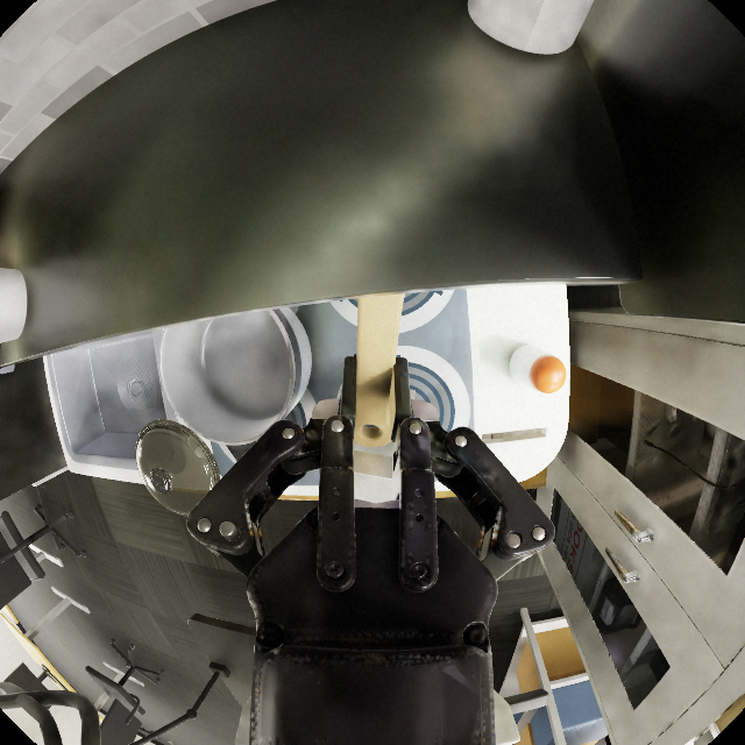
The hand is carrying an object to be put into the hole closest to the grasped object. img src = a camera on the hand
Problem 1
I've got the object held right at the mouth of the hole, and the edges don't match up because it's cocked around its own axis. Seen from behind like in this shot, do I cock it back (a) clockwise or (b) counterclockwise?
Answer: a
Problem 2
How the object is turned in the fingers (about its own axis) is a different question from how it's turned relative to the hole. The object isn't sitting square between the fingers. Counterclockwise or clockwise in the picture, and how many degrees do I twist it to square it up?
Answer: Counterclockwise, 6°
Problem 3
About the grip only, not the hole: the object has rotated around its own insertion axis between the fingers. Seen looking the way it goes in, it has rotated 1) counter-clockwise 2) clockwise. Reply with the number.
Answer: 2
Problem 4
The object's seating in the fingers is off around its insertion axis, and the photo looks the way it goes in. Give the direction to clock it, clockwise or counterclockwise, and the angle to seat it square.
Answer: counterclockwise, 6°
